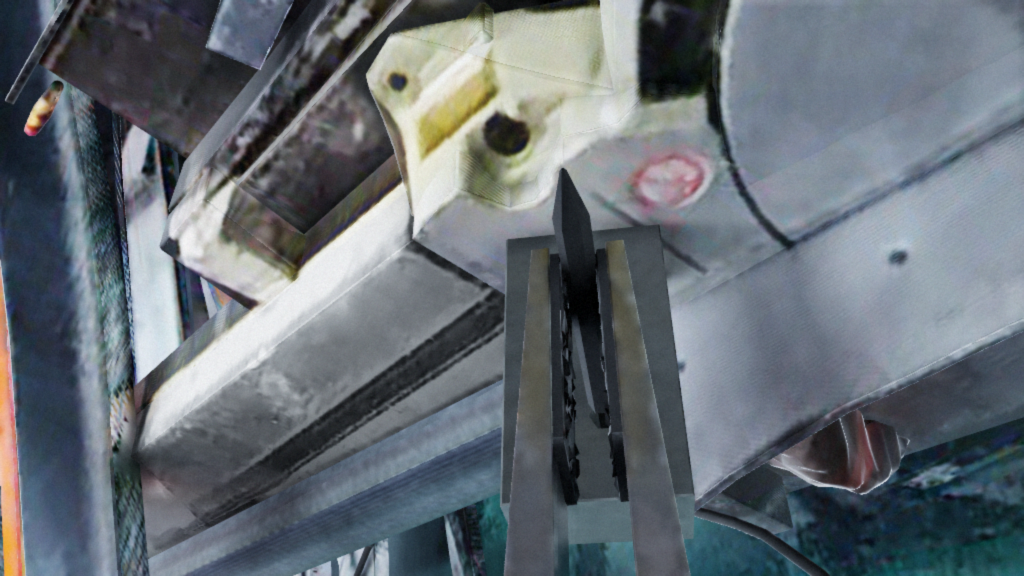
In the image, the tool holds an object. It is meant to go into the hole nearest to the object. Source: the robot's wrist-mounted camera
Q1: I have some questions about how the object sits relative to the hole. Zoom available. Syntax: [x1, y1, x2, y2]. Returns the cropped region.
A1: [540, 310, 700, 470]
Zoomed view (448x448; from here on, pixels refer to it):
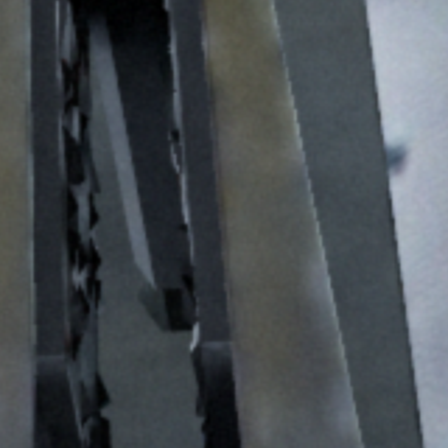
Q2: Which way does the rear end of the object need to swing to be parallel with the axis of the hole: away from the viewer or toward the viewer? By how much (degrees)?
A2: Away, 1°
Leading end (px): [173, 260]
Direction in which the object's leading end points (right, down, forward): [0.17, 0.58, 0.79]
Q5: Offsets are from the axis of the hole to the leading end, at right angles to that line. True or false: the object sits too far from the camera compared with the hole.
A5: False
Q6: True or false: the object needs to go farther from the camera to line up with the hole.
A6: True
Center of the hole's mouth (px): [183, 293]
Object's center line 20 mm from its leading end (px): [156, 161]
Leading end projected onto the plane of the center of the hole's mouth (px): [182, 321]
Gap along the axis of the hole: 13 mm
